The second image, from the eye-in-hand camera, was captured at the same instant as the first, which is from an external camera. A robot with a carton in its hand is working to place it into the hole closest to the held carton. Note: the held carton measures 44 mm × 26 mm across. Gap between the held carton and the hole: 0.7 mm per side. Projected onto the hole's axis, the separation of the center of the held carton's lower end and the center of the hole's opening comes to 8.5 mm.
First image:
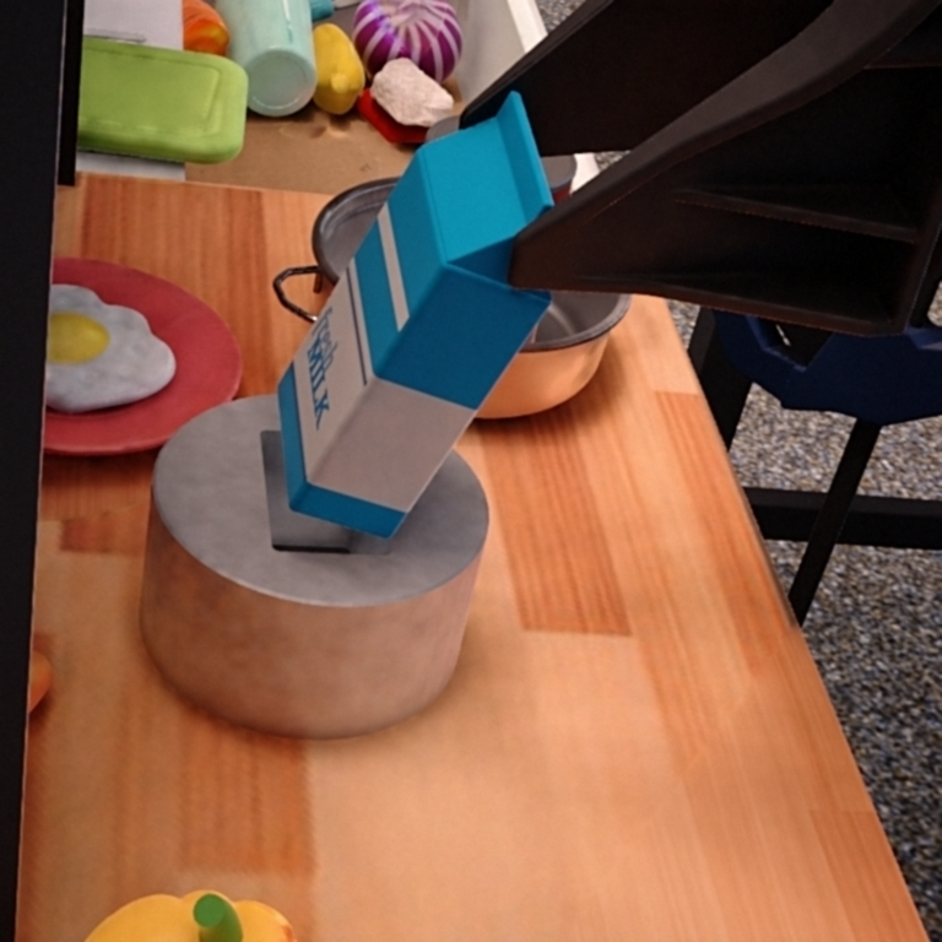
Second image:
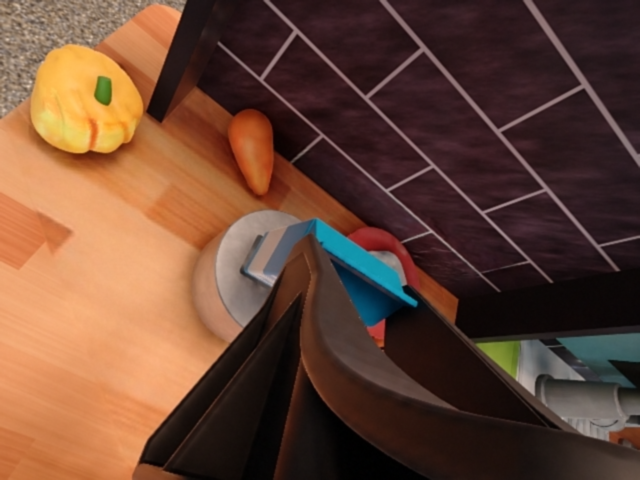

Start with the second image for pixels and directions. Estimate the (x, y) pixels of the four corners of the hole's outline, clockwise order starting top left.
(258, 233), (316, 272), (302, 311), (238, 272)
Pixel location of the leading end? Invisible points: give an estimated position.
(286, 269)
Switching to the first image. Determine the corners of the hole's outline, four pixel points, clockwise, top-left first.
(259, 429), (370, 435), (392, 555), (272, 551)
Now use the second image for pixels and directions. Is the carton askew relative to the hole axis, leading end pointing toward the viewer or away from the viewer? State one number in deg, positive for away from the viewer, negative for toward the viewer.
17
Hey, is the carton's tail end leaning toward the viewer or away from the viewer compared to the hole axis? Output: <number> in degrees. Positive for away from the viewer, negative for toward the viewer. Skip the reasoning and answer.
-17
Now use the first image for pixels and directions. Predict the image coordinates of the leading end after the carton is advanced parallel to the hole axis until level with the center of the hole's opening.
(325, 491)
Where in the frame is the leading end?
(330, 462)
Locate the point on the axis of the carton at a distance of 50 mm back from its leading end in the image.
(431, 304)
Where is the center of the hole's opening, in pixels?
(323, 490)
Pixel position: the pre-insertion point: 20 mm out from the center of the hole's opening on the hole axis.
(335, 422)
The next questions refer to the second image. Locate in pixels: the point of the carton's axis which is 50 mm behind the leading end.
(321, 272)
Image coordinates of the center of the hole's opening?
(280, 272)
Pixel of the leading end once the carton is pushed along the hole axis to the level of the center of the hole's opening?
(279, 272)
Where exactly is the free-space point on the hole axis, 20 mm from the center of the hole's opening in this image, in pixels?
(298, 264)
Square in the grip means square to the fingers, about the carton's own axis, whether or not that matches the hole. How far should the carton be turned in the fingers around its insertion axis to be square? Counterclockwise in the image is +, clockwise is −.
5°
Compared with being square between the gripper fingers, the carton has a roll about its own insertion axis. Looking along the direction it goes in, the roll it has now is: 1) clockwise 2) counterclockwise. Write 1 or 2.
1
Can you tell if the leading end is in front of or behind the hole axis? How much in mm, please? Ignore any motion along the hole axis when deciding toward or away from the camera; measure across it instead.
in front, 0.5 mm
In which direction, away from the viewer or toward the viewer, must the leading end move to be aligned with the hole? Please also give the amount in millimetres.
away, 0.5 mm
